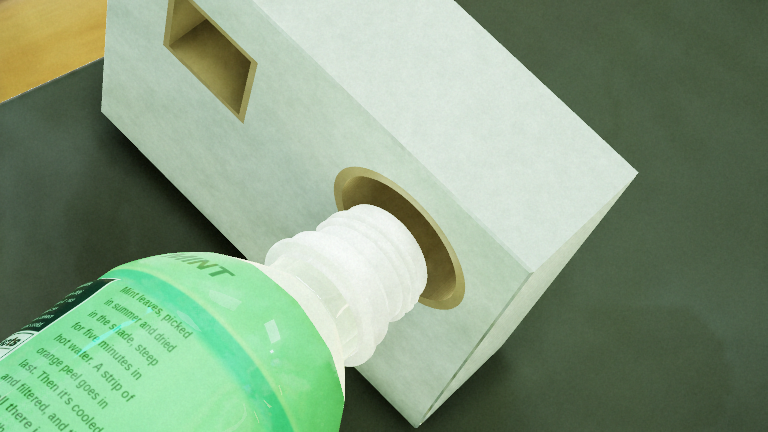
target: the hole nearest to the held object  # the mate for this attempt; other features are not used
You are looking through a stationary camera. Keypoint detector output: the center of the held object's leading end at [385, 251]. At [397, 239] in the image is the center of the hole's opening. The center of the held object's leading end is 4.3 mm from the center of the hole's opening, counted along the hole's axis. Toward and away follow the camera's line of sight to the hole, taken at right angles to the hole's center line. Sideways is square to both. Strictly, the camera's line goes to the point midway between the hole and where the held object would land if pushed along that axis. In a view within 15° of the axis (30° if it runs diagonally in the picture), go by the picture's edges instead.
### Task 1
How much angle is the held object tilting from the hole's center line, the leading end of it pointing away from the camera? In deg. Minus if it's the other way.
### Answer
10
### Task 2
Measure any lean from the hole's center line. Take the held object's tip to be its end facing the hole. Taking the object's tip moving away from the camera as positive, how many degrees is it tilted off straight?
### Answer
10°
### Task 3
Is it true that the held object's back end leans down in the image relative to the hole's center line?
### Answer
no
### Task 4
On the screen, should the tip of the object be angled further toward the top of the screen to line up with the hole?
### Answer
Yes
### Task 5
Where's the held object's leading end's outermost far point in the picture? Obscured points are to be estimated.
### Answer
[362, 271]
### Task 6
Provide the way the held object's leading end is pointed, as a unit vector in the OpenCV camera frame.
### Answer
[0.65, -0.49, 0.58]
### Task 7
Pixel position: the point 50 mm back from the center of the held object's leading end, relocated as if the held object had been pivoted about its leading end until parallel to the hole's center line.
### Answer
[225, 392]
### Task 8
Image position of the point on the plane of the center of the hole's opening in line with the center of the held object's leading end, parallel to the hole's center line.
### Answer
[398, 240]
